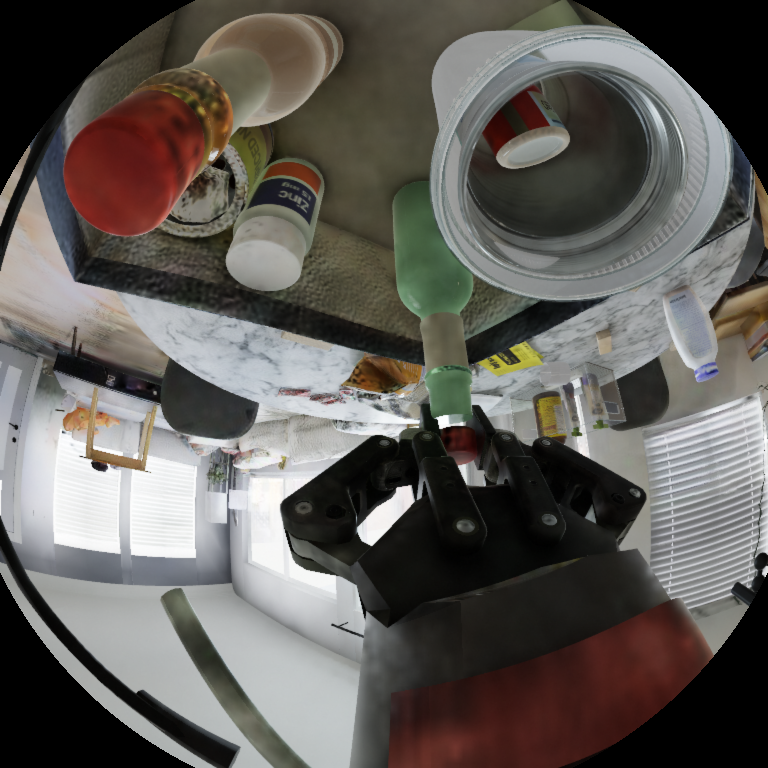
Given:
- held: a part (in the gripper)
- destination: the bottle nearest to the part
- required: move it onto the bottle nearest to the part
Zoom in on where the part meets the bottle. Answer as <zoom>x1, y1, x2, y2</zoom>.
<zoom>410, 380, 510, 480</zoom>
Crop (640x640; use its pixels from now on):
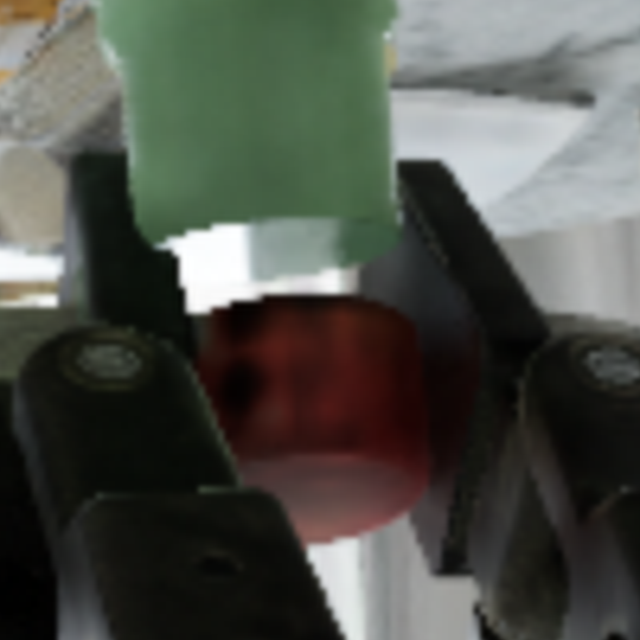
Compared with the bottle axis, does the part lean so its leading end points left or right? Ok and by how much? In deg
Left, 1°
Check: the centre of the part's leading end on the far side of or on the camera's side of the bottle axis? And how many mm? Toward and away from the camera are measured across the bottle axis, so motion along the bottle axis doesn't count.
Hard to tell from this view: probably between 0.0 mm and 11.0 mm to the far side. I'd look again from closer, or from another side.
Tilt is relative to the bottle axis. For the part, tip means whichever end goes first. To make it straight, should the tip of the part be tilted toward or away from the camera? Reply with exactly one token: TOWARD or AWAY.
TOWARD
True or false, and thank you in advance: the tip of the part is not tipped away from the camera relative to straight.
False
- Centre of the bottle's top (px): [270, 253]
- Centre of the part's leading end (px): [277, 357]
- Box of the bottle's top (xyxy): [137, 218, 402, 283]
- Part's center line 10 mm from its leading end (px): [287, 467]
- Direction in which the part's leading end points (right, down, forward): [0.03, -0.80, 0.59]
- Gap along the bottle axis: 7.4 mm
